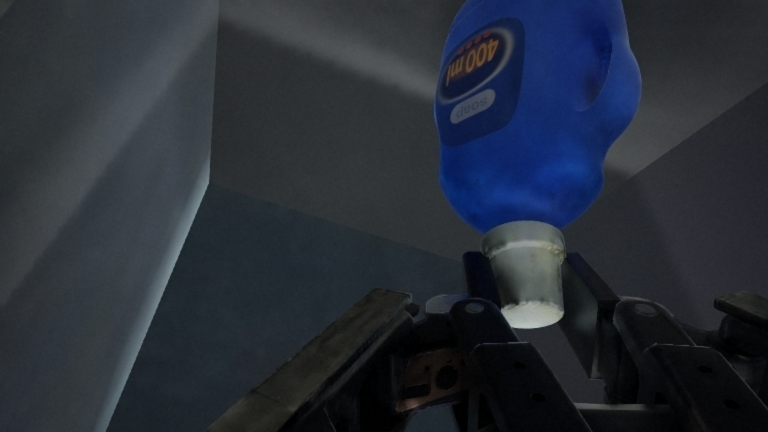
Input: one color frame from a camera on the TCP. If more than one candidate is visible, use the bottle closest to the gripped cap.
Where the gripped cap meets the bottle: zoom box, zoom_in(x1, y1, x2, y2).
zoom_in(470, 170, 610, 310)
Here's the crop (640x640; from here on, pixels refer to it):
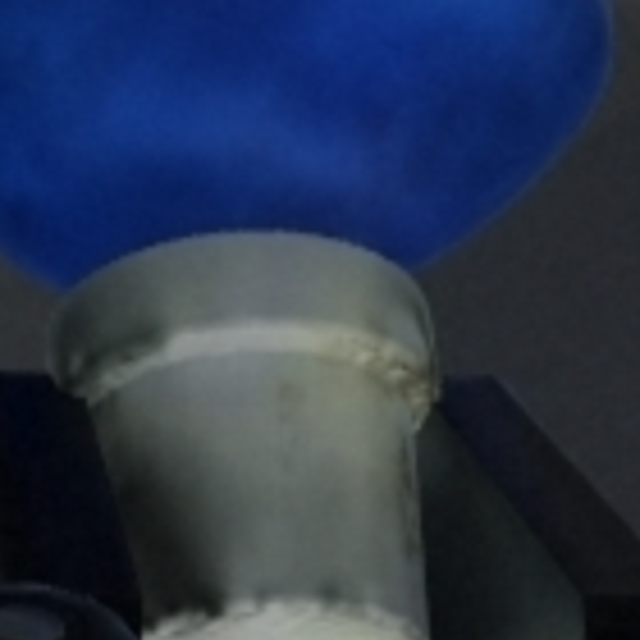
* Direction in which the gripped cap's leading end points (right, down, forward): [0.05, -0.83, 0.55]
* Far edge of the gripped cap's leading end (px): (230, 418)
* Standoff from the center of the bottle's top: 4 mm
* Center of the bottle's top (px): (237, 280)
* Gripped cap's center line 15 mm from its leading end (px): (254, 527)
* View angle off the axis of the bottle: 59.9°
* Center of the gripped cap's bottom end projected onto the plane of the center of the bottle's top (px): (234, 281)
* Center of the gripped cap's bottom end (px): (233, 328)
